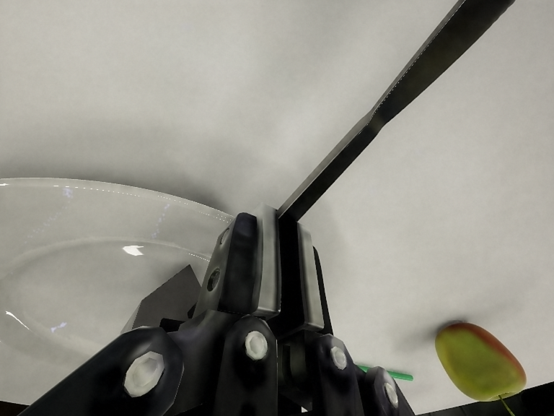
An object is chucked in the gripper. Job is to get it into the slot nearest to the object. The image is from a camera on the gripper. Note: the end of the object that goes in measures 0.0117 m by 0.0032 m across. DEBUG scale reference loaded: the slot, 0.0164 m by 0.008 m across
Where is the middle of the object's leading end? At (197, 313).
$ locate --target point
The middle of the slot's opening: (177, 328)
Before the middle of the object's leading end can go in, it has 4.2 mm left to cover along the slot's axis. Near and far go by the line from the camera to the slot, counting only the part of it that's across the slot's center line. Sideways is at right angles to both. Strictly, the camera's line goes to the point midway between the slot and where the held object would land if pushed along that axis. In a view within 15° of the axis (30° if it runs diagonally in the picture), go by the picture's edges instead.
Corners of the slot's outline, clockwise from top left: (161, 317), (195, 323), (192, 340), (157, 335)
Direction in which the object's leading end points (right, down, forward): [-0.59, 0.69, 0.43]
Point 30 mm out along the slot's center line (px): (207, 295)
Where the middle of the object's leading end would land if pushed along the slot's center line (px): (193, 318)
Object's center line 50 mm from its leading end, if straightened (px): (252, 253)
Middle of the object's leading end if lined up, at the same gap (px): (181, 324)
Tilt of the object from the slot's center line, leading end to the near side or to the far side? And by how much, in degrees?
Far side, 1°
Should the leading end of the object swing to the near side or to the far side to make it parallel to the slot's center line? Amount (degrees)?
Near side, 1°
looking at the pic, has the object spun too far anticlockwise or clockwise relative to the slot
anticlockwise
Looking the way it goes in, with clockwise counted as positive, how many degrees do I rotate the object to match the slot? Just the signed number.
+22
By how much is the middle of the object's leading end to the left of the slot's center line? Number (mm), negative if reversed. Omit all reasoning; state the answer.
-2
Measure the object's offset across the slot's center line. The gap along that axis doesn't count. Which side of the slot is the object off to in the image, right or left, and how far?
Right, 2 mm
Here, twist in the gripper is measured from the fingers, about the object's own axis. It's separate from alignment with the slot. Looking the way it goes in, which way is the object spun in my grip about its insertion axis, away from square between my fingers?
Counterclockwise
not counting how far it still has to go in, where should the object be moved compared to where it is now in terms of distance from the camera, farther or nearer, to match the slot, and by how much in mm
nearer, 9 mm
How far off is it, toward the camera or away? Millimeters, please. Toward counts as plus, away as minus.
-9 mm
